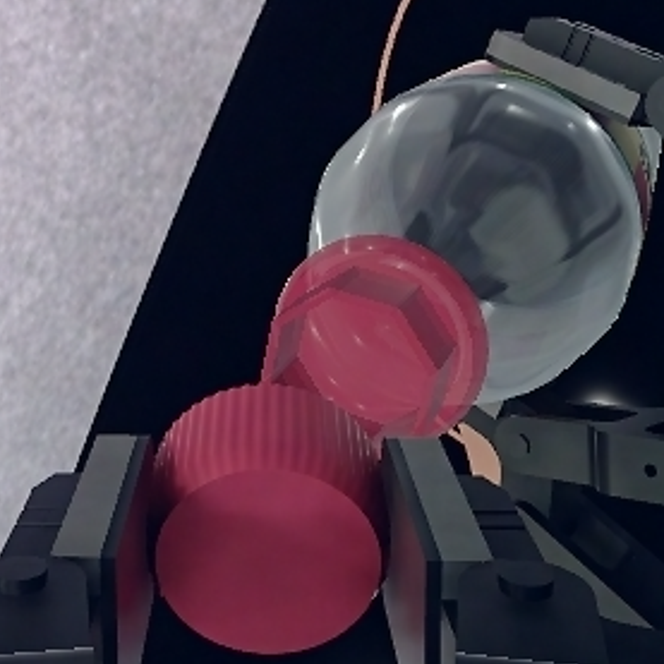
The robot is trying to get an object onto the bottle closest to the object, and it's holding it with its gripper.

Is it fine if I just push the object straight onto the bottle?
No. Tilt the object's tail end 19° to the left and 11° toward the top of the picture, pivoting on its leading end. Move the object 8.2 mm to the right and 12.8 mm toward the top of the picture. Then slide it straight on.

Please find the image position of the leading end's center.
[266, 483]

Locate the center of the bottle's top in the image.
[346, 378]

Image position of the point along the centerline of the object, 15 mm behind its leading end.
[267, 558]

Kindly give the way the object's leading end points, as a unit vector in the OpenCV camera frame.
[0.05, -0.35, 0.94]

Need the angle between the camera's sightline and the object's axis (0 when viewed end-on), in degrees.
36°

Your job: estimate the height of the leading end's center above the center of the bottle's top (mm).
8.6 mm

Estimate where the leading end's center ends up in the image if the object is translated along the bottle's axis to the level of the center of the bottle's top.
[287, 458]

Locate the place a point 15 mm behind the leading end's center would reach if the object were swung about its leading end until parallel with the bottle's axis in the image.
[225, 532]
